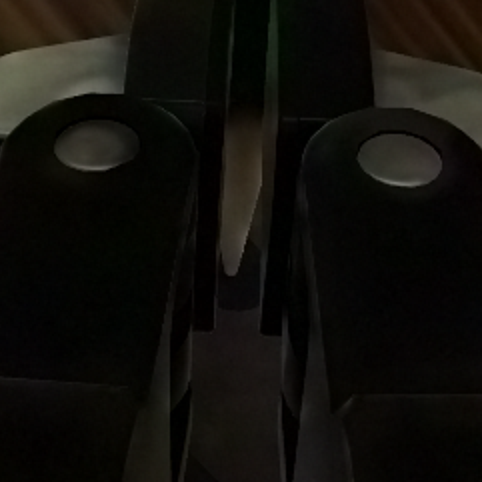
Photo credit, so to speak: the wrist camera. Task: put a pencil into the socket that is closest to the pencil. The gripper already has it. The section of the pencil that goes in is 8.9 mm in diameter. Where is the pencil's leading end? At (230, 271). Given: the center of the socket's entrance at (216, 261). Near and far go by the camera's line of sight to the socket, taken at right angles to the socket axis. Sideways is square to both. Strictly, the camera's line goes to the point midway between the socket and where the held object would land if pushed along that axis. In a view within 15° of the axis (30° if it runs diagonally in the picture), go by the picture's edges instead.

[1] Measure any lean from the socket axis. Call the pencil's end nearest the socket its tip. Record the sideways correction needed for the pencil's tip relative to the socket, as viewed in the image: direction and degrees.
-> Left, 22°
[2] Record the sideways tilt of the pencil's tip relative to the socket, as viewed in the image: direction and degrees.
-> Right, 22°
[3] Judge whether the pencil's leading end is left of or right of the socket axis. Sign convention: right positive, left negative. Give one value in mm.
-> 1.8
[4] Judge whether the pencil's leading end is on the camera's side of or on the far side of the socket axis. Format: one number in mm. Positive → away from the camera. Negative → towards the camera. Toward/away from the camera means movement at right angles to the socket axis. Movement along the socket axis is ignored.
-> -3.6
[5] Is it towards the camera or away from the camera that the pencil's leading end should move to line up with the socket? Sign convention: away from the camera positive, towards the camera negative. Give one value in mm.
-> 3.6
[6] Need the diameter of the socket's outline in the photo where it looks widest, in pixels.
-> 125 px
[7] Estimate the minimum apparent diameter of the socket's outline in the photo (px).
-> 79 px
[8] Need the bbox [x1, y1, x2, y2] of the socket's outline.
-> [159, 215, 272, 310]
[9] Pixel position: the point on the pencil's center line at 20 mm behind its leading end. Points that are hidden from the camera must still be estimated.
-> (239, 118)
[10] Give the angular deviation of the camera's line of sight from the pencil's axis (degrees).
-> 46°
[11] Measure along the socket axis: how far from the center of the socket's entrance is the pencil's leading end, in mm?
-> 2.9 mm
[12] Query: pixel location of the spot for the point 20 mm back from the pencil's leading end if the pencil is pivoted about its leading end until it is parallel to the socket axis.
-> (320, 136)
